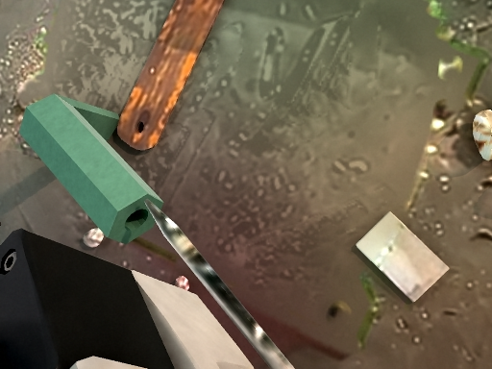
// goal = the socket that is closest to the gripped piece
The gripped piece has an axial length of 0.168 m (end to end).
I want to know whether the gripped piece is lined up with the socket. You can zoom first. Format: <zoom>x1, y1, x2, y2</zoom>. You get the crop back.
<zoom>70, 110, 220, 260</zoom>
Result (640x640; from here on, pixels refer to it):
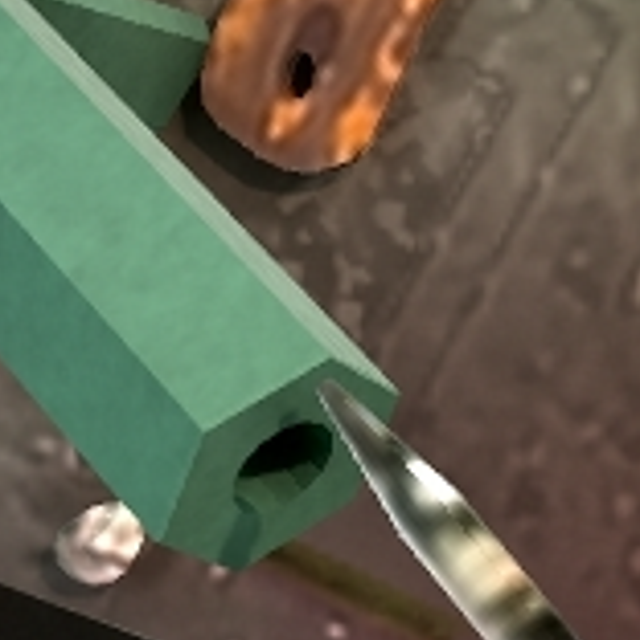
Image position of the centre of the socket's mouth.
(283, 467)
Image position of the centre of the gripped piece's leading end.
(324, 385)
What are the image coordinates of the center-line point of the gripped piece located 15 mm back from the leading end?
(439, 526)
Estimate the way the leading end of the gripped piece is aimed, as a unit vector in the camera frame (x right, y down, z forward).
[-0.63, -0.69, 0.36]
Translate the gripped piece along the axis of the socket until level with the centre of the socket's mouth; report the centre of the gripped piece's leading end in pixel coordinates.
(307, 366)
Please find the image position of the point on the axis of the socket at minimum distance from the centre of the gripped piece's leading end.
(299, 486)
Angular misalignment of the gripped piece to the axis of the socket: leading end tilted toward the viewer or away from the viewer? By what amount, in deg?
toward, 7°
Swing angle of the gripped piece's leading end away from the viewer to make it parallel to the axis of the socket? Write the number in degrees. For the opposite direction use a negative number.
7
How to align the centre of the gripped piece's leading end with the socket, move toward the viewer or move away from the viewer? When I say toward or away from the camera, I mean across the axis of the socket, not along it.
away
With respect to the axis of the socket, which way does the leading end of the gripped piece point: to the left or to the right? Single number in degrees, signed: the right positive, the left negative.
3
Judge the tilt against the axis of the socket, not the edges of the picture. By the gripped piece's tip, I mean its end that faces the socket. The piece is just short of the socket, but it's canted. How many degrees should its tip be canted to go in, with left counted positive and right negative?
+3°
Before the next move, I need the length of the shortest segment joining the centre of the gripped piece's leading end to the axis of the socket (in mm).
11.0 mm
